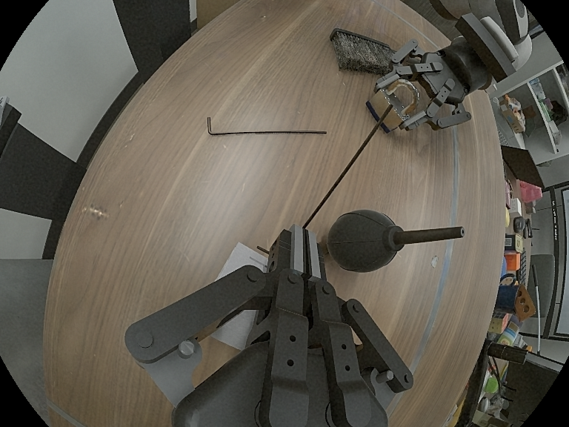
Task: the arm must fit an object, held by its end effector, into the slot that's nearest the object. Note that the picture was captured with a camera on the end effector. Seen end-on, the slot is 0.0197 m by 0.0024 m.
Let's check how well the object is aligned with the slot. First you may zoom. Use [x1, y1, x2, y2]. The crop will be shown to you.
[210, 170, 330, 290]
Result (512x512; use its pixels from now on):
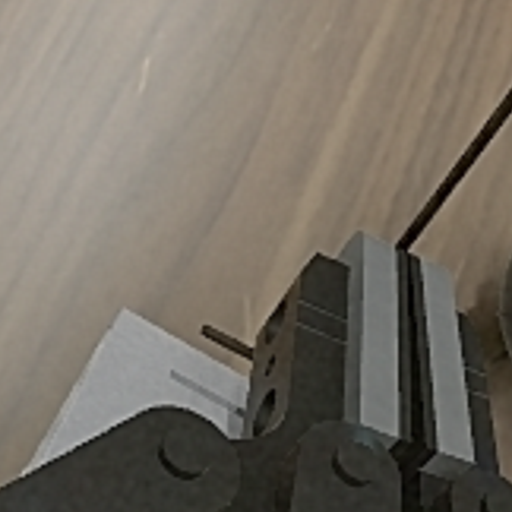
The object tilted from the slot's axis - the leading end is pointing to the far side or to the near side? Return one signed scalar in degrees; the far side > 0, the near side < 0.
14
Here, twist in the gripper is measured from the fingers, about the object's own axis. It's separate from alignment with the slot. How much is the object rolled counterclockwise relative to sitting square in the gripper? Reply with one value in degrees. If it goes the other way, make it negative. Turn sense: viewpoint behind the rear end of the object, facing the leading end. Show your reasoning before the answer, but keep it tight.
Across its leading end, its midline runs from x=198, y=335 to x=300, y=384
Square in the fingers, that would run from x=196, y=339 to x=301, y=379
So it's rolled about 6° clockwise
Answer: -6
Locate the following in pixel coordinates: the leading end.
x=249, y=360
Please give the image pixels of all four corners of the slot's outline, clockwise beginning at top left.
x=171, y=369, x=275, y=426, x=274, y=435, x=168, y=376
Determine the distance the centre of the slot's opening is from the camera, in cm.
15.2 cm
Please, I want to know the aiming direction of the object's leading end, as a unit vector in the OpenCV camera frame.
[-0.47, 0.71, 0.52]
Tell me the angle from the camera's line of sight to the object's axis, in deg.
47 deg
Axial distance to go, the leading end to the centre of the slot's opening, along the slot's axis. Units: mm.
8.0 mm
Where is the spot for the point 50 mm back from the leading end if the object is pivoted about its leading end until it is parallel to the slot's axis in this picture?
x=427, y=103
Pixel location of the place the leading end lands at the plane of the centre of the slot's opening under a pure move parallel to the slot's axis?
x=225, y=394
